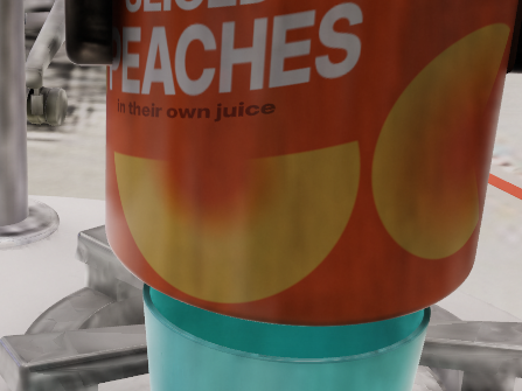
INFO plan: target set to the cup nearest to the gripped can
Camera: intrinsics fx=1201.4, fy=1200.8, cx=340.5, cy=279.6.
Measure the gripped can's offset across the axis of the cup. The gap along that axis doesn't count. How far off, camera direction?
13.3 mm too far from the camera.
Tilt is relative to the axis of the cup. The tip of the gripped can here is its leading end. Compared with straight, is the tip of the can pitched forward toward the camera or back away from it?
The tip is pitched back away from the camera.
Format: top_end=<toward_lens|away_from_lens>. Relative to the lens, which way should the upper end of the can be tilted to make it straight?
top_end=away_from_lens
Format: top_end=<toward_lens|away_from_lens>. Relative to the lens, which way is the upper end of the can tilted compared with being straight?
top_end=toward_lens
